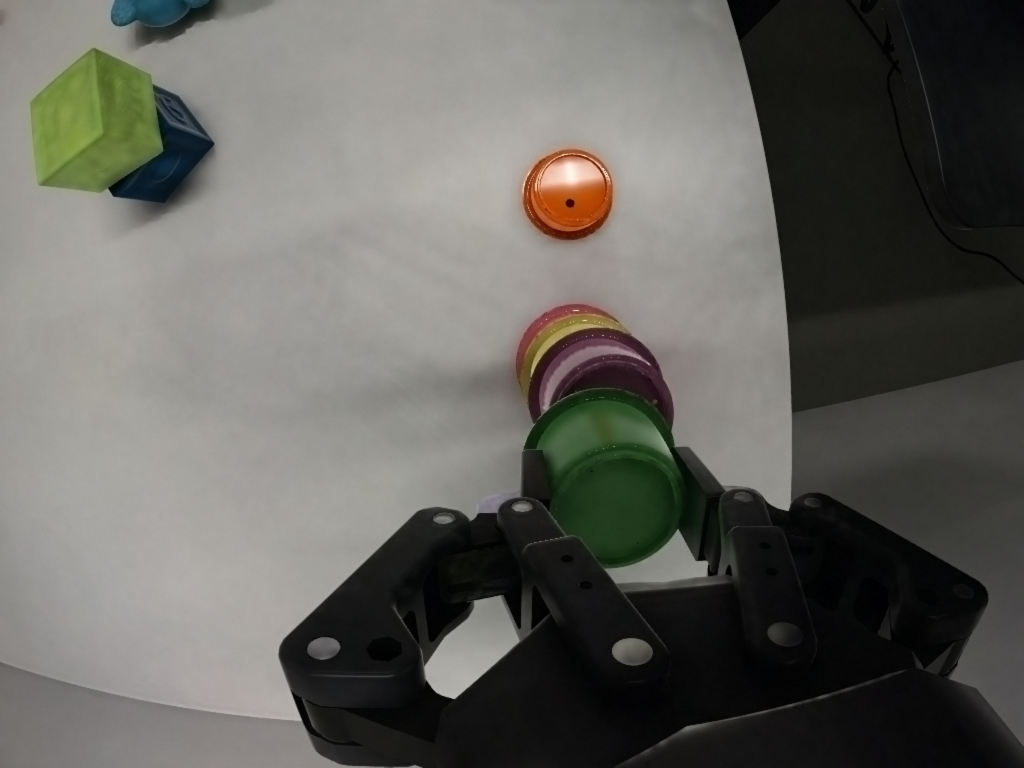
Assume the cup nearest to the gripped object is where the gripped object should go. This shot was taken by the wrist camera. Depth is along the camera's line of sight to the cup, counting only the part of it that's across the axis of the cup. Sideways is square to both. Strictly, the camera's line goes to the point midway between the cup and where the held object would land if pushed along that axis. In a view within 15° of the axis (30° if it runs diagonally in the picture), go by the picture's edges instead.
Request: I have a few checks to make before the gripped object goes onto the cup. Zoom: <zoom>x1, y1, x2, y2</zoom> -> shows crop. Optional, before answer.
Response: <zoom>430, 280, 730, 580</zoom>
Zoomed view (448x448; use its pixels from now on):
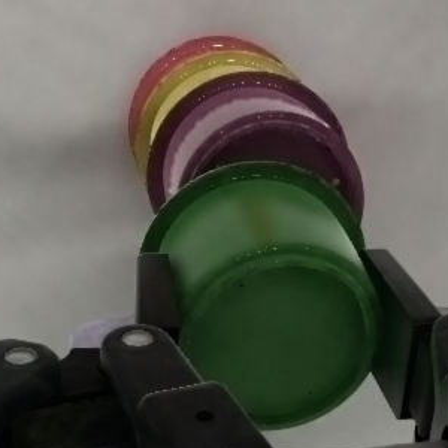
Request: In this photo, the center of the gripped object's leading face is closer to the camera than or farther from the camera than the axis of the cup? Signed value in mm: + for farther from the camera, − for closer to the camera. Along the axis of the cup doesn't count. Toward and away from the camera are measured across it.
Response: 8.6
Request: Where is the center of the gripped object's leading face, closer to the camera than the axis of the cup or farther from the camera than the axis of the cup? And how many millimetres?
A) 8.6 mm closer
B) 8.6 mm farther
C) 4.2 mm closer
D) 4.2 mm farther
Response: B
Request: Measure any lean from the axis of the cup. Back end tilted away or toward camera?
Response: away
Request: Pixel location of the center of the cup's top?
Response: [273, 210]
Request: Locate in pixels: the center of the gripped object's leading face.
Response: [252, 269]
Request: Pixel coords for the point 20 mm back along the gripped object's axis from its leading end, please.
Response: [266, 309]
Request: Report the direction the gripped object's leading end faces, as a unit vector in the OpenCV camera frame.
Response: [0.00, -0.29, 0.96]
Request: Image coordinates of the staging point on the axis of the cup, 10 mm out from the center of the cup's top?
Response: [281, 222]
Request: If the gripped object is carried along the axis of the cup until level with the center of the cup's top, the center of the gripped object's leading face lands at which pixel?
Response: [248, 261]
